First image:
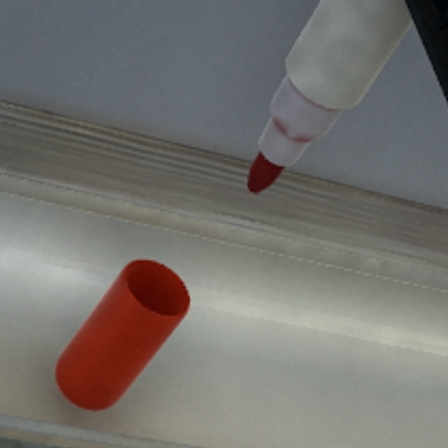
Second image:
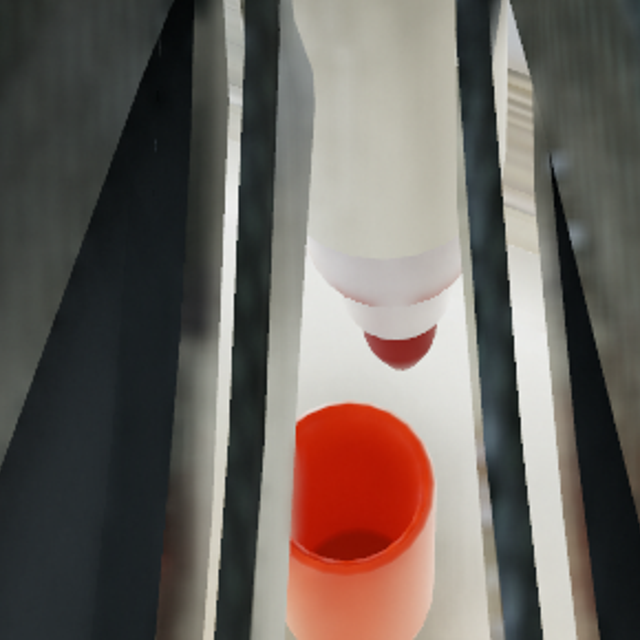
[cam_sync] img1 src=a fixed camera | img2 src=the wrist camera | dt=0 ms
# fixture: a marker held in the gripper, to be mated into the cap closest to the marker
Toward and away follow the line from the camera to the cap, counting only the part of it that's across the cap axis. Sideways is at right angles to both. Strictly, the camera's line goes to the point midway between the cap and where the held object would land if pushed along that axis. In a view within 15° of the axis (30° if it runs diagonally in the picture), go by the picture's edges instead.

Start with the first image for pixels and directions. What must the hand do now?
Swing the marker's upper end 4.6 deg right, pivoting on its leading end. Move the marker 2.0 mm left and 3.2 mm to the near side. Then push it straight in.
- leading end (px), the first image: (252, 190)
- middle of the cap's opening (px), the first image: (157, 288)
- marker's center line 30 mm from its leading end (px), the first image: (358, 24)
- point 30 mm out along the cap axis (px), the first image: (266, 147)
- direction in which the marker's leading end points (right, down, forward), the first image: [-0.45, 0.66, 0.60]
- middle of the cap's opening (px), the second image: (347, 484)
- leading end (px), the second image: (402, 357)
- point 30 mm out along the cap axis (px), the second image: (321, 285)
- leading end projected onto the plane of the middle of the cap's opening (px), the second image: (409, 484)
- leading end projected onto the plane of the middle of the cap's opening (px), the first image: (177, 285)

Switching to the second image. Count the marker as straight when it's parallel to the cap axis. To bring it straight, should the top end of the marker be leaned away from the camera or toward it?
Lean it 4.8 degrees toward the camera.

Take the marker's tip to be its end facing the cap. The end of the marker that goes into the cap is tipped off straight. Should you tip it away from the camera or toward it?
away
